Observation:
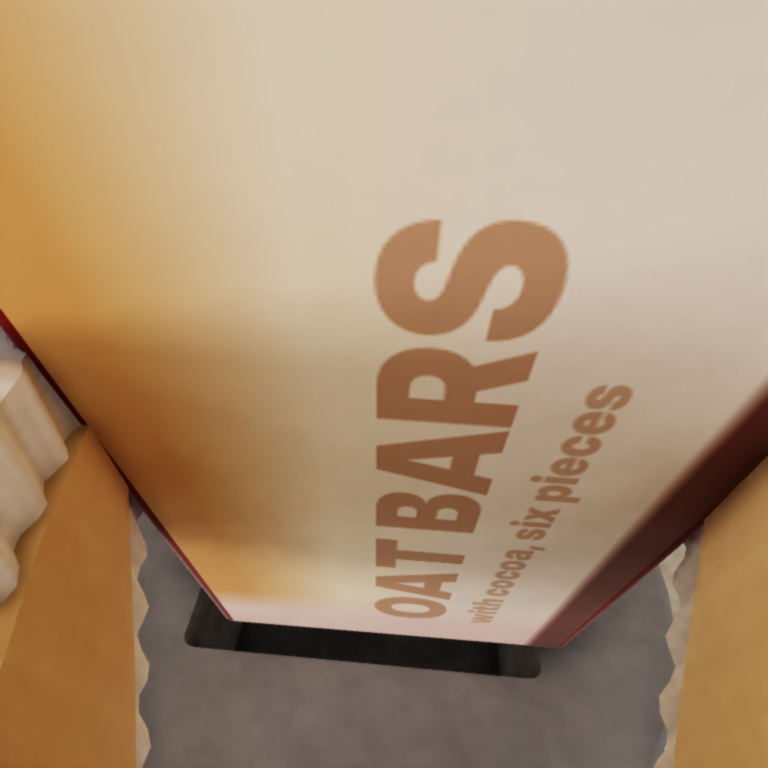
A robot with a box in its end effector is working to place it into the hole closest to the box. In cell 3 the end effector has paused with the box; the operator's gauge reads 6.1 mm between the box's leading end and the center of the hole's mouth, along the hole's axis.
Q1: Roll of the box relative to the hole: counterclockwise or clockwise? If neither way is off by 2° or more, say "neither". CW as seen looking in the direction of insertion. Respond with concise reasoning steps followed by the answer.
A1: Across its leading end, its midline runs from (250, 512) to (551, 535)
Matched to the hole, that would run from (250, 511) to (551, 536)
So it's rolled about 0°
Answer: neither

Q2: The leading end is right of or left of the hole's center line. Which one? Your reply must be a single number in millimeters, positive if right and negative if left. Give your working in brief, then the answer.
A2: Leading end at (399, 523), hole at (371, 548)
Gap along the axis ≈ 6.1 mm
Pushed straight in, it lands at (398, 540)
Its miss has a component of 26.0 px right
Scale that way ≈ 4.86 px/mm
Offset = 26.0 / 4.86 = 5.3 mm
Answer: 5.3

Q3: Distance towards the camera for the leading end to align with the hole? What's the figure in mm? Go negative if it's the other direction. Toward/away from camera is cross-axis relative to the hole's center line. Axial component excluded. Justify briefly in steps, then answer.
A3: Leading end at (399, 523), hole at (371, 548)
Gap along the axis ≈ 6.1 mm
Pushed straight in, it lands at (398, 540)
Its miss has a component of 9.0 px farther from the camera
Scale that way ≈ 4.27 px/mm
Offset = 9.0 / 4.27 = 2.1 mm
Answer: 2.1

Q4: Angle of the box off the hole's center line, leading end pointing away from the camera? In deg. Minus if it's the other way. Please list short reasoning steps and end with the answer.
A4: If it were straight, the box would be seen about 35° from end-on
It's seen about 24° from end-on
Its back end leans 35 - 24 = 11° closer to the camera, so its leading end points farther from the camera
Answer: 11

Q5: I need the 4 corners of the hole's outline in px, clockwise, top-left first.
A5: (248, 453), (515, 474), (542, 679), (180, 645)

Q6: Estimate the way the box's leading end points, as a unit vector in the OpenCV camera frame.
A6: [-0.01, 0.61, 0.79]

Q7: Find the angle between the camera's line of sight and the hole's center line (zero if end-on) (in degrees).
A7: 32°

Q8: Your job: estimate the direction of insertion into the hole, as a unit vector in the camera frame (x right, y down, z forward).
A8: [-0.03, 0.75, 0.66]

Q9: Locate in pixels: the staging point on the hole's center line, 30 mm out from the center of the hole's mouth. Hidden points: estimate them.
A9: (374, 449)

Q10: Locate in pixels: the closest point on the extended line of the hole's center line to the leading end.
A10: (372, 531)

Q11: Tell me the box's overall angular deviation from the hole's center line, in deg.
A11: 11°
